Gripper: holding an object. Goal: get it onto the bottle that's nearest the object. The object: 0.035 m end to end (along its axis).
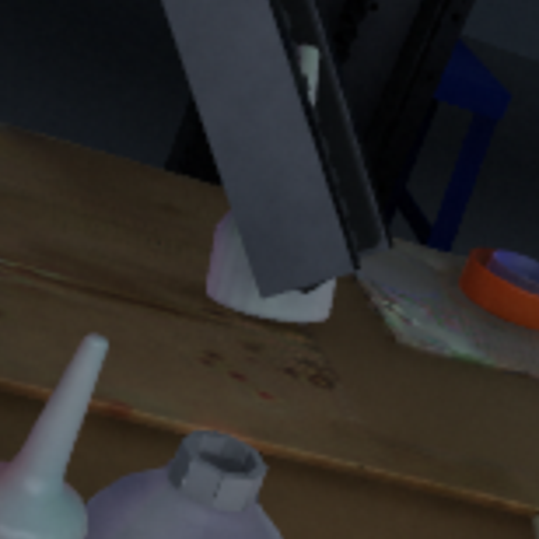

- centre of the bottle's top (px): [225, 454]
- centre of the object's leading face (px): [267, 307]
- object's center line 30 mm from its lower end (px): [304, 84]
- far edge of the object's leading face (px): [276, 289]
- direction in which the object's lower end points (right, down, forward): [-0.18, 0.92, 0.36]
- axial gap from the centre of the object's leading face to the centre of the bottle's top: 25 mm
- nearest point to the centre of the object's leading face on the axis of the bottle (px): [288, 303]
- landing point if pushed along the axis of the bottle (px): [204, 460]
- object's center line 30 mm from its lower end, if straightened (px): [352, 101]

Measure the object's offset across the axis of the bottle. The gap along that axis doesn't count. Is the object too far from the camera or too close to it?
Too close to the camera, by 4 mm.

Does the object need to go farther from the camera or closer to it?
Farther from the camera, by 4 mm.

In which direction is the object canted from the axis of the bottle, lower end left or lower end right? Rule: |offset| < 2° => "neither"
right
